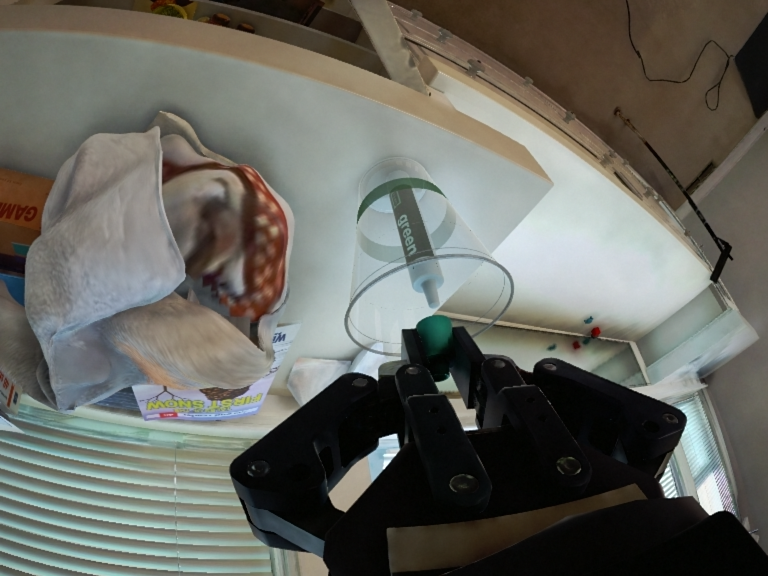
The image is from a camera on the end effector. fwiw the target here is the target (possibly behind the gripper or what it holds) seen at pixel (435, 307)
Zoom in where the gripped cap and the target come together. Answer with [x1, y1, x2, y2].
[360, 270, 500, 410]
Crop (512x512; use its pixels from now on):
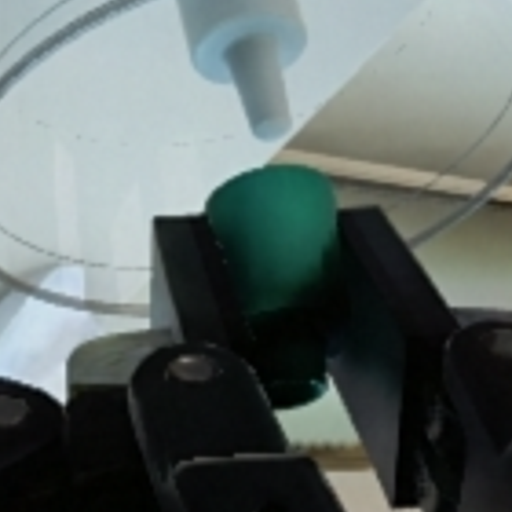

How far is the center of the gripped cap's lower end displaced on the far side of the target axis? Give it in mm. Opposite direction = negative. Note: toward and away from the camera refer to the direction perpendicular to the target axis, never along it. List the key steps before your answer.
Leading end at (267, 197), target at (275, 137)
Gap along the axis ≈ 14.7 mm
Pushed straight on, it lands at (242, 106)
Its miss has a component of 39.4 px toward the camera
Scale that way ≈ 3.89 px/mm
Offset = 39.4 / 3.89 = 10.1 mm
Answer: -10.1
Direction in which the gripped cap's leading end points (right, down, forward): [-0.01, -0.80, 0.60]
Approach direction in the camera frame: [-0.16, -0.79, 0.59]
